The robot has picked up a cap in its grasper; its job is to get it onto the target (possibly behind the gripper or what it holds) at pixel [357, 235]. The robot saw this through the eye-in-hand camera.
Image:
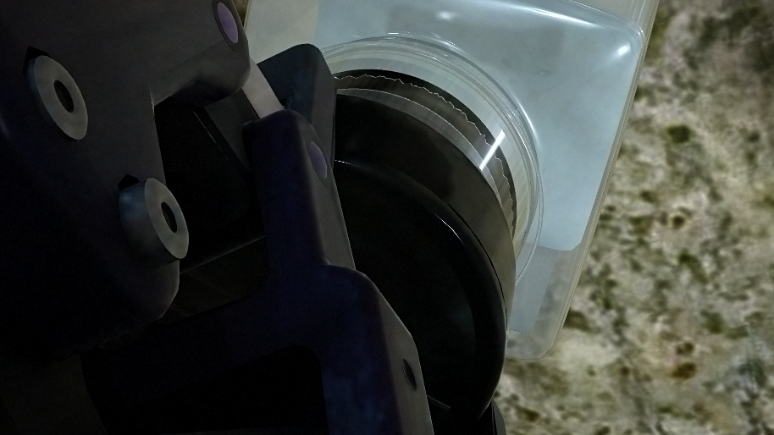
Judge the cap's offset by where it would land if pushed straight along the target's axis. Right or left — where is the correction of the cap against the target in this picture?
Left
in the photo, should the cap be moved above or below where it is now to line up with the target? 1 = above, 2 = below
2
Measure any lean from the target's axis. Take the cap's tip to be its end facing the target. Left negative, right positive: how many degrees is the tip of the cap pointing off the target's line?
-5°
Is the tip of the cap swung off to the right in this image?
No.
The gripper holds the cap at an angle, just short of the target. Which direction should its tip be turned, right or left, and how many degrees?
Right, 5 degrees
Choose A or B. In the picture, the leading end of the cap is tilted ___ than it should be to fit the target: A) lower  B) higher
B
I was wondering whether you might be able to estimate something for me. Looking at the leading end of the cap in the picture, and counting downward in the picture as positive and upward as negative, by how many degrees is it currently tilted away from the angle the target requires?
-5°
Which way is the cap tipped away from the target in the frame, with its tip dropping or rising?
rising
